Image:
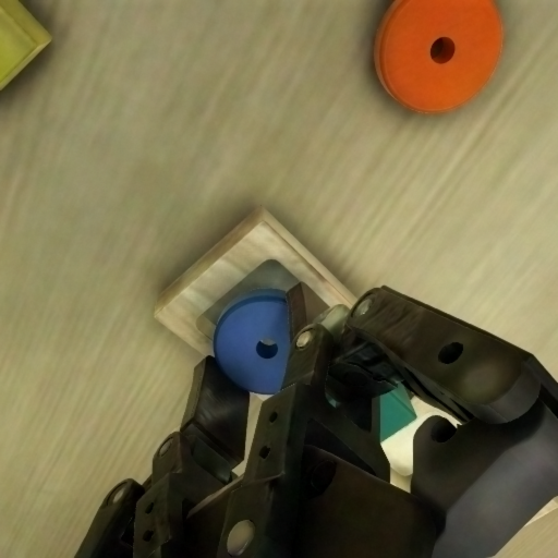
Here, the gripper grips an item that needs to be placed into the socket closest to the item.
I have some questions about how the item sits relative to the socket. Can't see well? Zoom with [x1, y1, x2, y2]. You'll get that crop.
[120, 190, 400, 470]
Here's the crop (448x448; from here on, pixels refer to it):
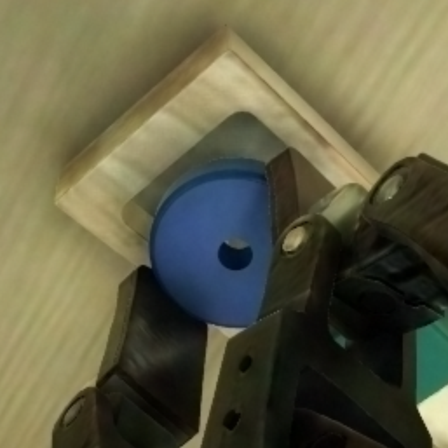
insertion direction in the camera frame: [-0.09, -0.49, 0.87]
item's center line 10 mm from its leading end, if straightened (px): [242, 260]
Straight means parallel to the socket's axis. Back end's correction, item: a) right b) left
a
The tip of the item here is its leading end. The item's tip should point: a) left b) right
a
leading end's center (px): [238, 233]
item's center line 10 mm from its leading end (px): [235, 254]
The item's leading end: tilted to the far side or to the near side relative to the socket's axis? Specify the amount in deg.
far side, 10 deg
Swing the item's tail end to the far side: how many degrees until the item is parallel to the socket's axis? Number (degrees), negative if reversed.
10
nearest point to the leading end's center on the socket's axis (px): [238, 227]
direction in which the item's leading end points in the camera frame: [0.06, -0.34, 0.94]
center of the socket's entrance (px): [236, 212]
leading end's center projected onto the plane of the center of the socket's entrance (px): [236, 218]
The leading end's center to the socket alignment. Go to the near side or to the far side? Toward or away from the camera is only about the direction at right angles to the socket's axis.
near side
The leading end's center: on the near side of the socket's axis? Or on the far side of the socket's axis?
far side
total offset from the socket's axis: 0.16 cm
